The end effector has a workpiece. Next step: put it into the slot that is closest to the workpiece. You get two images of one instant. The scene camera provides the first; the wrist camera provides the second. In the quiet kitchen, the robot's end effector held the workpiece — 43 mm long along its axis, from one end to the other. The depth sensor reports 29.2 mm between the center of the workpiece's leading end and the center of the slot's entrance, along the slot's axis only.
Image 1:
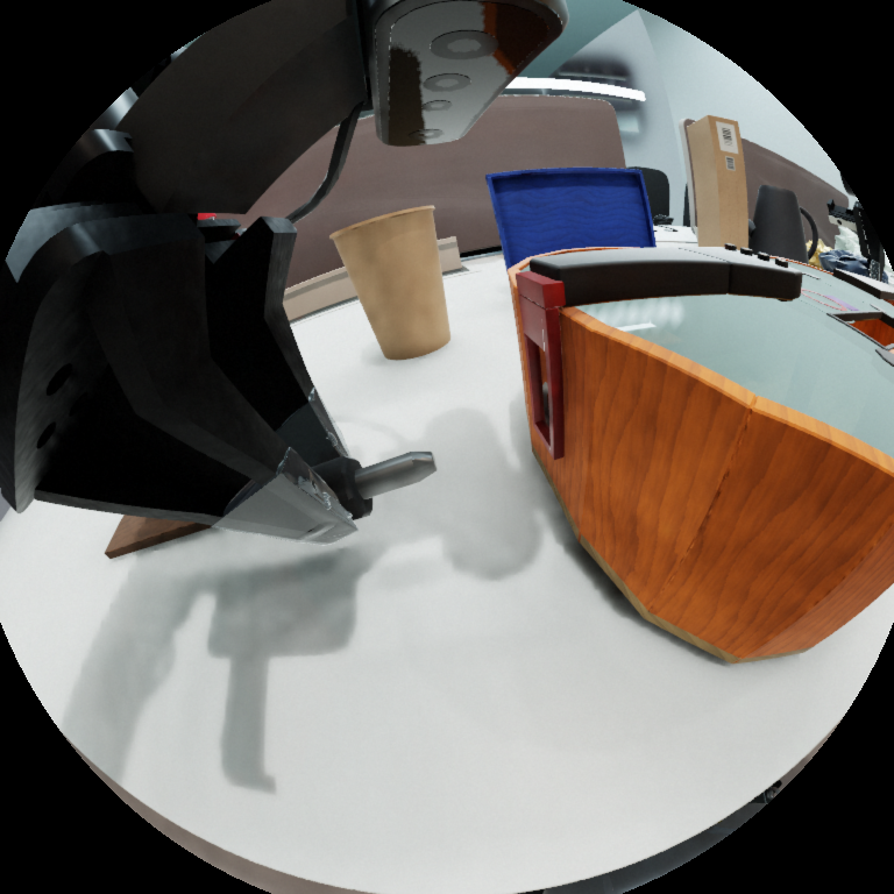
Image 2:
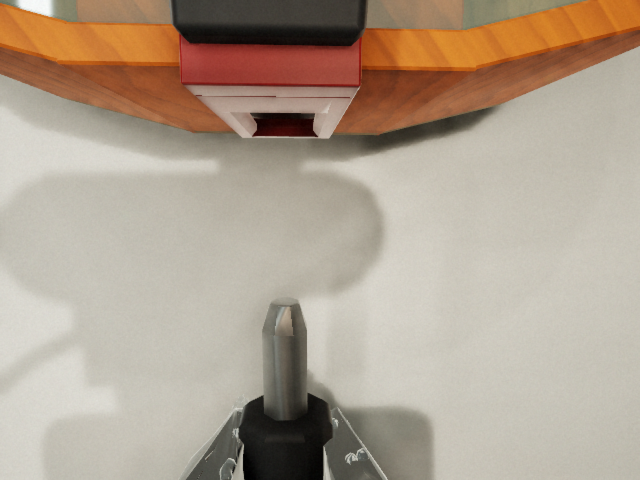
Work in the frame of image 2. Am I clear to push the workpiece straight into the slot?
Not yet. Swing the workpiece's back end 4 deg to the near side, pivoting on its leading end. Move the workpiece 12.3 mm to the near side. Then slide it straight in.
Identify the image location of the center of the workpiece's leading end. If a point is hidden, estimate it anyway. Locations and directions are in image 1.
(435, 460)
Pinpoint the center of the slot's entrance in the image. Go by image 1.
(539, 391)
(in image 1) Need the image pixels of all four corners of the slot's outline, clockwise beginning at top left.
(527, 337), (544, 353), (550, 443), (535, 421)
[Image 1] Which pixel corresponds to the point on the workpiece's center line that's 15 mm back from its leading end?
(381, 478)
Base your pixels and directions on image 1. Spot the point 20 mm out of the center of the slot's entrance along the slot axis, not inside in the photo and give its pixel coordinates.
(460, 412)
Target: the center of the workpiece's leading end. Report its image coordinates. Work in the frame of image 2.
(284, 301)
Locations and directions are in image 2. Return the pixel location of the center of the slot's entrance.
(281, 126)
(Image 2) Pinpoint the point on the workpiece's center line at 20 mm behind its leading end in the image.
(286, 403)
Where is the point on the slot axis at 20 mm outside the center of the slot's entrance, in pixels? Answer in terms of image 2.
(283, 261)
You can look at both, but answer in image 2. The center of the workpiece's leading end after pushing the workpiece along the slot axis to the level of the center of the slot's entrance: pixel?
(282, 135)
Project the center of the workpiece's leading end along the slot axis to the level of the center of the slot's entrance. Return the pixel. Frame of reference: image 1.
(542, 431)
